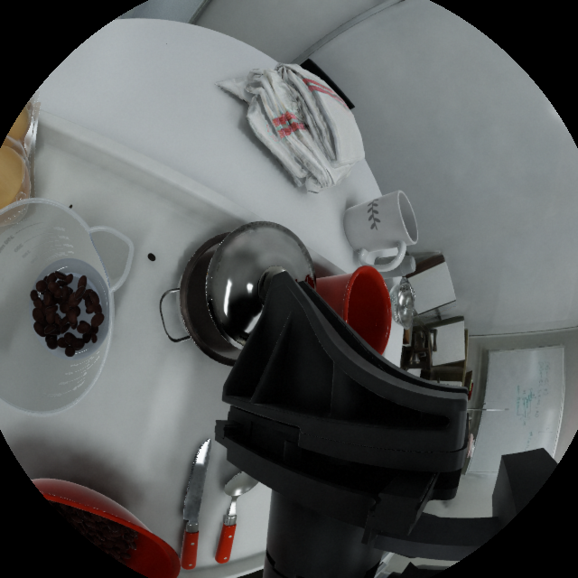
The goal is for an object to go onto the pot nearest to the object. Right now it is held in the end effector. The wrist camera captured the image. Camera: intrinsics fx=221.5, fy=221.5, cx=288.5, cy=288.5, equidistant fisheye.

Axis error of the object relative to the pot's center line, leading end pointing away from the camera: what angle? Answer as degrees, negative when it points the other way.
1
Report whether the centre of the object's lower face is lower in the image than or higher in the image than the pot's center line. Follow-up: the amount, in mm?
5 mm higher
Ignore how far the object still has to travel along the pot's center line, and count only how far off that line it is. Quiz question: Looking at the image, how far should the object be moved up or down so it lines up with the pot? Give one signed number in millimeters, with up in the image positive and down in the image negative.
-5 mm
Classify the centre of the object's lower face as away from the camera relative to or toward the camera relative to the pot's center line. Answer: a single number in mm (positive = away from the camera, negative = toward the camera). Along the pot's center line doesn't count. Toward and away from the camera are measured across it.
10
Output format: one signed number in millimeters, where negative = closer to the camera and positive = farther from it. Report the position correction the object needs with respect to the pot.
-10
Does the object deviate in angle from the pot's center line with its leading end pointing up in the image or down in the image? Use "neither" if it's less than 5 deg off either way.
Up
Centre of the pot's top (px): (247, 298)
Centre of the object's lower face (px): (269, 288)
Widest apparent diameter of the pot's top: 136 px
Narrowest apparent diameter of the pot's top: 118 px
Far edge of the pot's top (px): (297, 291)
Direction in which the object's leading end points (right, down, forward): [-0.65, -0.03, 0.76]
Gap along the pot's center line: 15 mm
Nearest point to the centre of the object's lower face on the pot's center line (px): (259, 297)
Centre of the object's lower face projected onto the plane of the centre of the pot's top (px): (258, 290)
